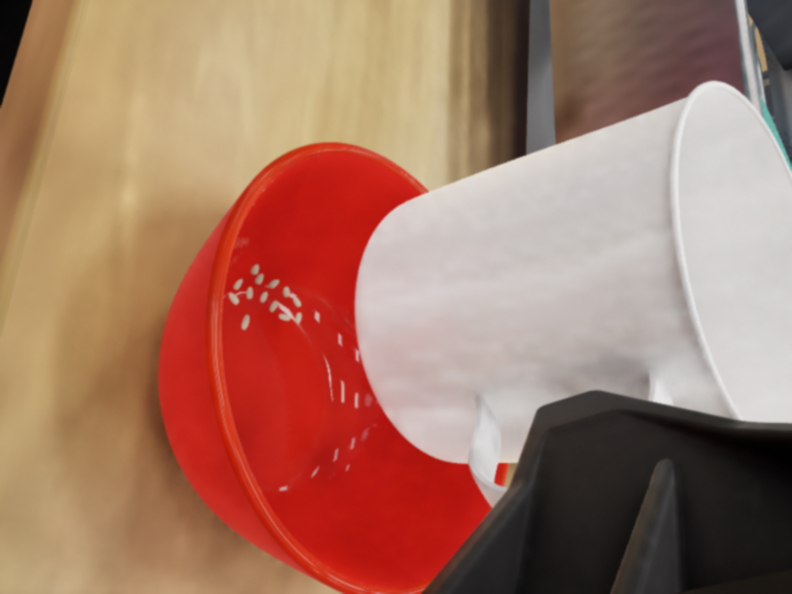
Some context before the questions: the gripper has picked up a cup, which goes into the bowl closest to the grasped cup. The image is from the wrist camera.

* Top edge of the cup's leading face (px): (416, 204)
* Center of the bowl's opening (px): (387, 363)
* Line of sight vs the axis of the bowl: 51.5°
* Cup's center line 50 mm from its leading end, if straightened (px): (626, 285)
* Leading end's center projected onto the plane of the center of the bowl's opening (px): (418, 335)
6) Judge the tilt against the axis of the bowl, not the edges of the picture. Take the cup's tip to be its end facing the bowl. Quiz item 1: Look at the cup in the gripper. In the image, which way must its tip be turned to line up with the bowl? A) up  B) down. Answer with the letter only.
B
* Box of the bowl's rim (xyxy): [220, 157, 503, 589]
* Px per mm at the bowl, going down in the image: 4.1
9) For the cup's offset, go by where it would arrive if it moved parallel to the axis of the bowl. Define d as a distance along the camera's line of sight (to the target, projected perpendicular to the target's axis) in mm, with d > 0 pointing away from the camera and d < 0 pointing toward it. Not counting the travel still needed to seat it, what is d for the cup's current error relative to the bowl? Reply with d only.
15.1
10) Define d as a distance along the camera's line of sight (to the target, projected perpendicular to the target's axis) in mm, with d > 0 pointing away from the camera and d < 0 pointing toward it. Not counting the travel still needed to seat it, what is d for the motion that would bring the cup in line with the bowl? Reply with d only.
-15.1
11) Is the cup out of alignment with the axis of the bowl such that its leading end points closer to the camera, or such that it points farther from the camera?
Farther
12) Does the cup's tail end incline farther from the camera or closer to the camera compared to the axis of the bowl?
Closer
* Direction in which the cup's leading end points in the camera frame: [-0.73, 0.18, 0.66]
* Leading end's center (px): (442, 329)
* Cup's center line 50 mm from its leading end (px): (620, 294)
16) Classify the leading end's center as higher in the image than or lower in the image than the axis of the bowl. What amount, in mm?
Higher, 5.1 mm
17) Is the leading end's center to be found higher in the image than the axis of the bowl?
Yes
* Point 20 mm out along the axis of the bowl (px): (453, 348)
